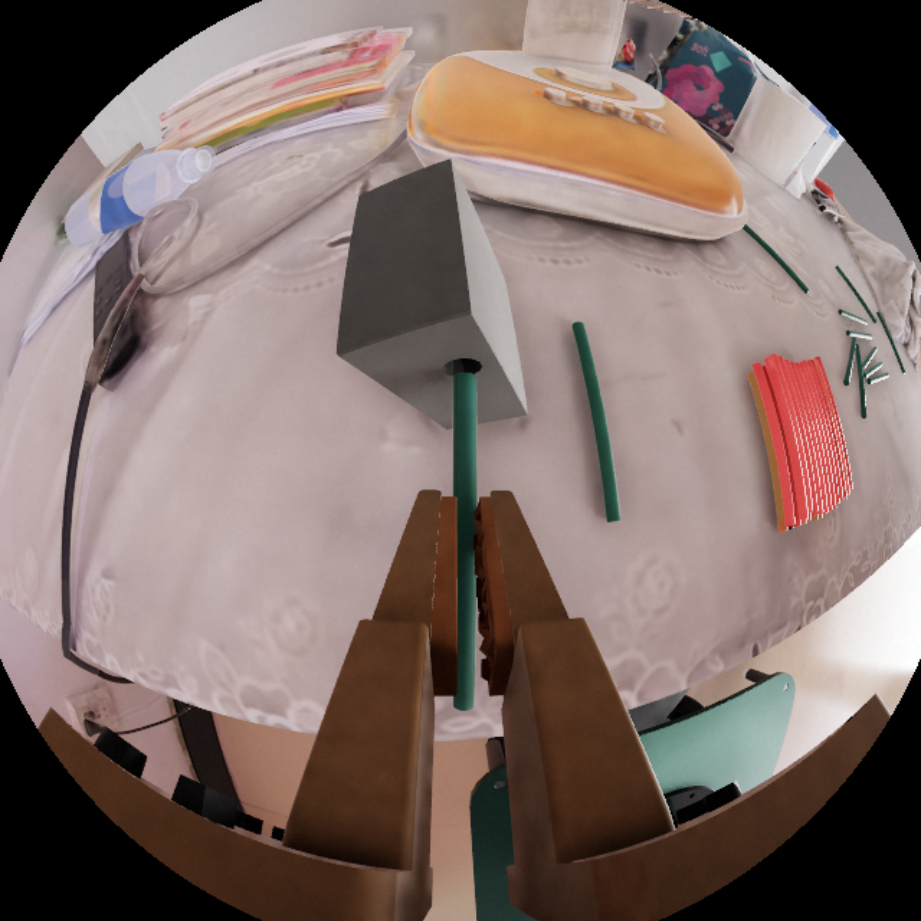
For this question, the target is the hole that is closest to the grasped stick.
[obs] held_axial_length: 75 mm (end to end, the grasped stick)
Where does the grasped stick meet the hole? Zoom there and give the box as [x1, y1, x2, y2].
[350, 320, 530, 500]
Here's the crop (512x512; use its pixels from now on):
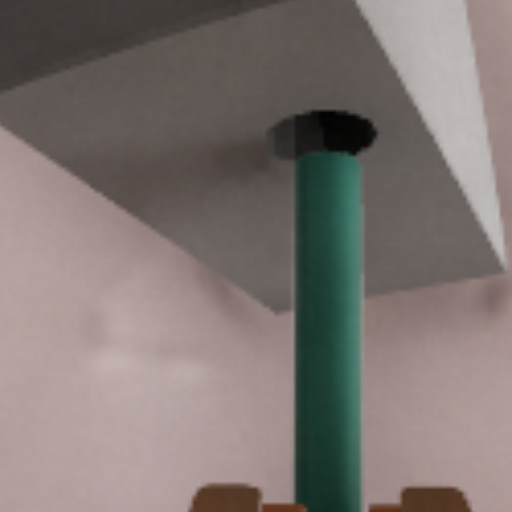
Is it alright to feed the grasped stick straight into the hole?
Not yet. Tilt the grasped stick's tail end 5° to the right and 8° toward the viewer, pivoting on its leading end. Then slide it straight in.
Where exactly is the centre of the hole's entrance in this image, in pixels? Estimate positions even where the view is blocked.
(320, 138)
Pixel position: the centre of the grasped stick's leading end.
(327, 160)
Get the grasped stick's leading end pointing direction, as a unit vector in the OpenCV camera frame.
[0.00, -1.00, 0.08]
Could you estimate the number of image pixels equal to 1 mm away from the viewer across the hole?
6.1
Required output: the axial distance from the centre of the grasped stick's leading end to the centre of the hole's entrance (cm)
0.2
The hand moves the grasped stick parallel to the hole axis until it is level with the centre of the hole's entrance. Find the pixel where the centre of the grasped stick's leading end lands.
(325, 137)
